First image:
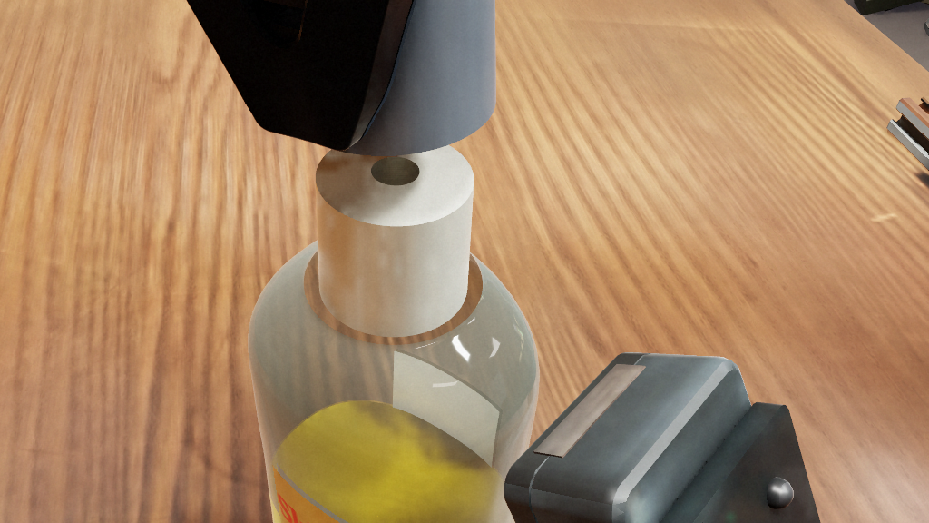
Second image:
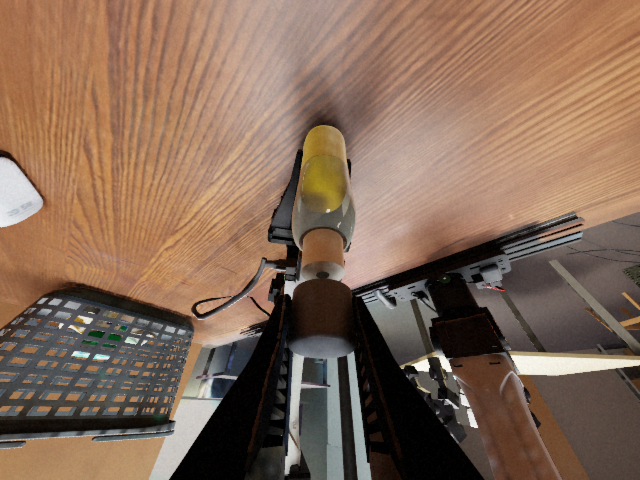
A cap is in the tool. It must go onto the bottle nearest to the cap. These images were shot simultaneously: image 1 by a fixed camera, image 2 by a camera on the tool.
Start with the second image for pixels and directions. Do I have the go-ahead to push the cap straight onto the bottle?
Not yet. Swing the cap's rear end 5° farther from the camera, pivoting on its leading end. Then push it straight on.
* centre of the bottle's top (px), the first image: (395, 171)
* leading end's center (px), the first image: (392, 100)
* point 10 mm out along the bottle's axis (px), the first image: (396, 119)
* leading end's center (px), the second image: (322, 295)
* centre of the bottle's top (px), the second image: (322, 275)
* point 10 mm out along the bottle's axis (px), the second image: (322, 290)
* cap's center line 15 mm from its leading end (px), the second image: (322, 323)
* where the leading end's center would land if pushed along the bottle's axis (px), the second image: (322, 274)
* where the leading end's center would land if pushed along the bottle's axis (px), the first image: (391, 170)

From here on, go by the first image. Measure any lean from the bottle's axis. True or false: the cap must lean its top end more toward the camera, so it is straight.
True

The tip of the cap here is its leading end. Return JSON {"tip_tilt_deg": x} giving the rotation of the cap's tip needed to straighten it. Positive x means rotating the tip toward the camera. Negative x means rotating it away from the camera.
{"tip_tilt_deg": -3}

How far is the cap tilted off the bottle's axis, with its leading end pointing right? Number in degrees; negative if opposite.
4
